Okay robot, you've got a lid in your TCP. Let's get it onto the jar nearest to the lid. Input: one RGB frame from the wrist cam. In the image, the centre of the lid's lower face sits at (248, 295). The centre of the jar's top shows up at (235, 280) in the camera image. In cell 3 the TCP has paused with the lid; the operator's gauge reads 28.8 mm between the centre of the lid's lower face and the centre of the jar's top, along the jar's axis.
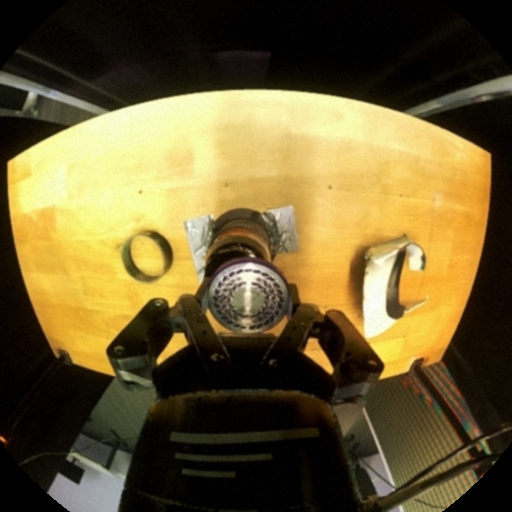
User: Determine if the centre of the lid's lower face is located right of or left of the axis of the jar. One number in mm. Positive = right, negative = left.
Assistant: 13

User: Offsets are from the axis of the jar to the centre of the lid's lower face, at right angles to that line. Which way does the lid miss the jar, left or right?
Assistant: right

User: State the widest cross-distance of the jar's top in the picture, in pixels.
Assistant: 64 px

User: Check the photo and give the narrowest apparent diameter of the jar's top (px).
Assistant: 57 px

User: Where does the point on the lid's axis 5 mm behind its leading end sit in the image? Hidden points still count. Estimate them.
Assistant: (248, 298)

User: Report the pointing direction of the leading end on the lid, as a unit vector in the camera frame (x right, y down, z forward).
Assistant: [-0.01, -0.28, 0.96]

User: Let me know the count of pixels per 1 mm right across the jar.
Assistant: 1.1

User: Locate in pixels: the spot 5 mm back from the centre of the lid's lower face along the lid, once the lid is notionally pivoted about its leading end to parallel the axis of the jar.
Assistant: (248, 298)

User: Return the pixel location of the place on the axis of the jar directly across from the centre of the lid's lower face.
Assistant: (232, 295)

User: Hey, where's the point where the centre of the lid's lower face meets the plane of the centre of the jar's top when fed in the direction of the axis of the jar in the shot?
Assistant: (249, 281)
